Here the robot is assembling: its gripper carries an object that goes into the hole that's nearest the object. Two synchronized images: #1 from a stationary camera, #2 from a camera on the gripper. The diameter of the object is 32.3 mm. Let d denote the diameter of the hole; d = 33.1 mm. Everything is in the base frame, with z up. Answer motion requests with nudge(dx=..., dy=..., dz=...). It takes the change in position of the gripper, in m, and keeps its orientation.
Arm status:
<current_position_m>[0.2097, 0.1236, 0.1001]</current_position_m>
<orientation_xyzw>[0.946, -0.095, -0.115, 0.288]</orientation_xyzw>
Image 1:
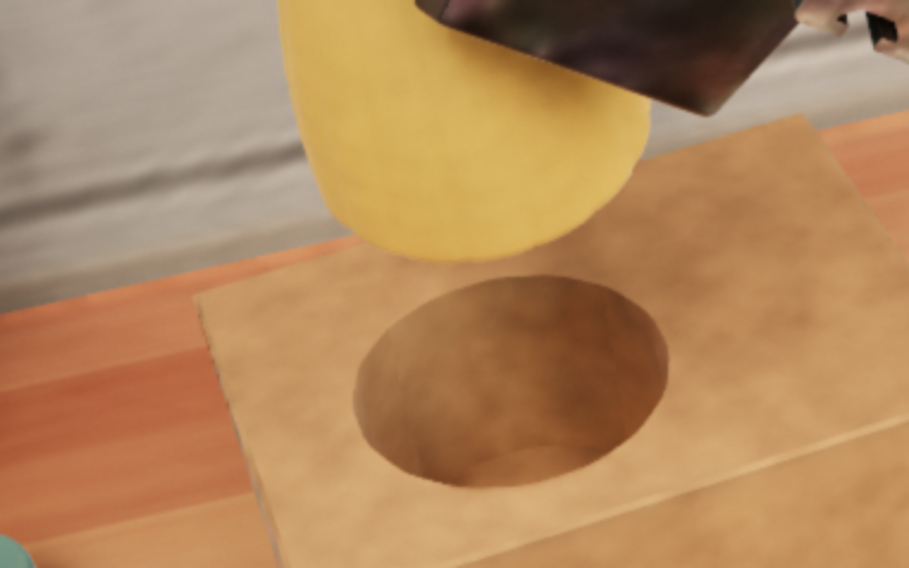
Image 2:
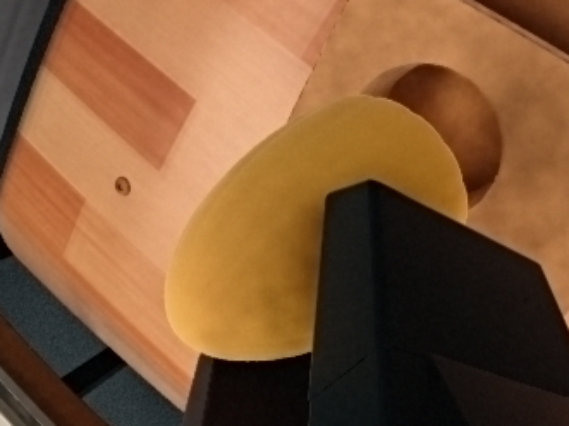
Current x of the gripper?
0.2097

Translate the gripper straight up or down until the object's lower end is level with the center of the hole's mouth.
nudge(dx=0.0000, dy=0.0000, dz=-0.0323)
